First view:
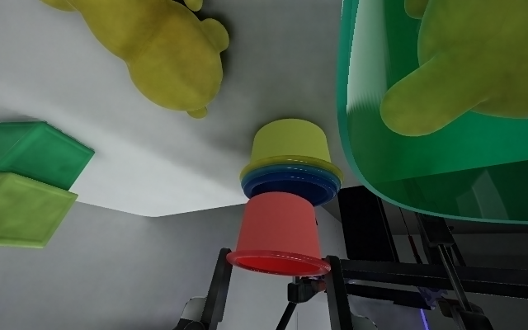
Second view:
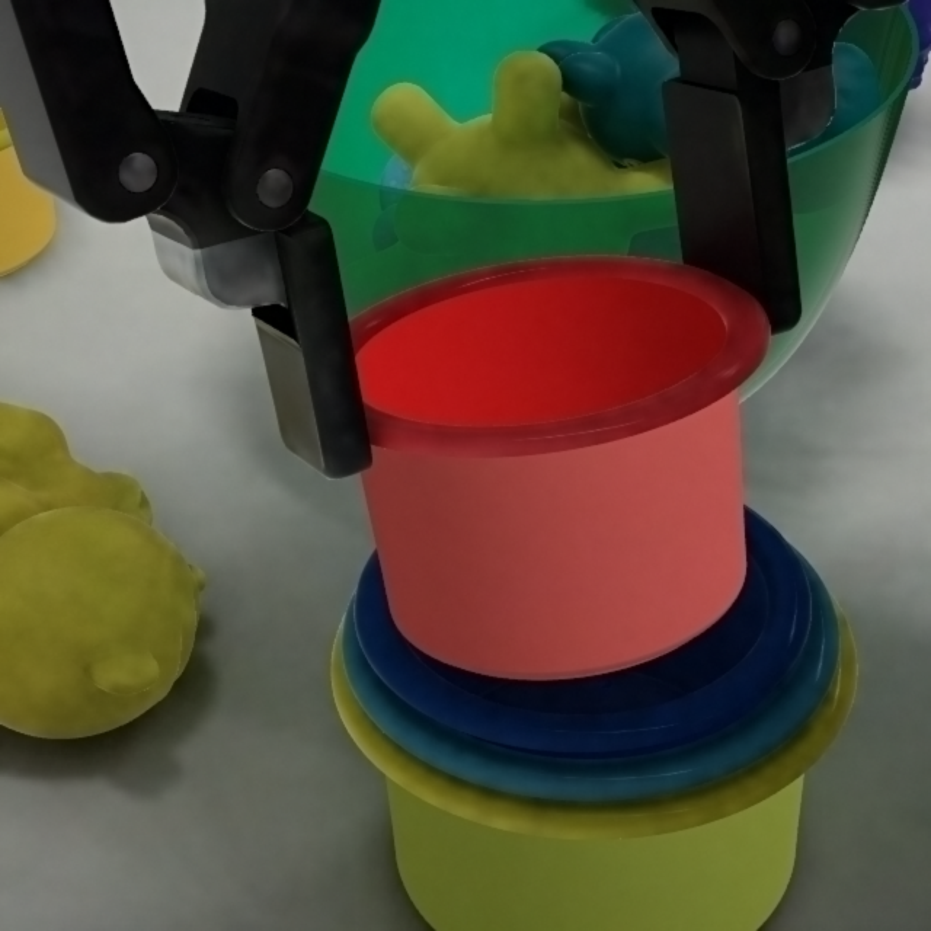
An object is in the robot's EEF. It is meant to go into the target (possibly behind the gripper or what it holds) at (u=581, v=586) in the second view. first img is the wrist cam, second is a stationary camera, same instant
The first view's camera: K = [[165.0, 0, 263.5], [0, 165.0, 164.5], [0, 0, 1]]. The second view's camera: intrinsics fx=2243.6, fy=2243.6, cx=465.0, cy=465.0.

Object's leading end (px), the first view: [279, 207]
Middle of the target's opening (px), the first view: [288, 196]
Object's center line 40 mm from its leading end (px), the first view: [277, 261]
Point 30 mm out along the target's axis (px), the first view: [288, 236]
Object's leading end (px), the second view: [568, 593]
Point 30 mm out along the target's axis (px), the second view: [579, 432]
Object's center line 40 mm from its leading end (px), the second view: [537, 360]
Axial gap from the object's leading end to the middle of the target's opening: 7 mm
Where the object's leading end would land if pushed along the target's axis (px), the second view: [569, 627]
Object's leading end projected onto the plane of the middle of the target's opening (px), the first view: [279, 199]
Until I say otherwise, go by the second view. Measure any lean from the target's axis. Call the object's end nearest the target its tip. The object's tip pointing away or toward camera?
toward
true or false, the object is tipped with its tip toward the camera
true
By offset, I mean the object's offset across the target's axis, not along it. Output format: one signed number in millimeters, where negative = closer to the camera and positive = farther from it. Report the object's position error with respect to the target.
-11
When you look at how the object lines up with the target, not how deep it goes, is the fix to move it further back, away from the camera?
Yes
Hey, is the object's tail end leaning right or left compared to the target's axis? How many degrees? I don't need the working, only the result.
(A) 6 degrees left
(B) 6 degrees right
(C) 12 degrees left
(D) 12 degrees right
A
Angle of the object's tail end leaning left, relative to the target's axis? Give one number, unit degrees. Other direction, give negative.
6
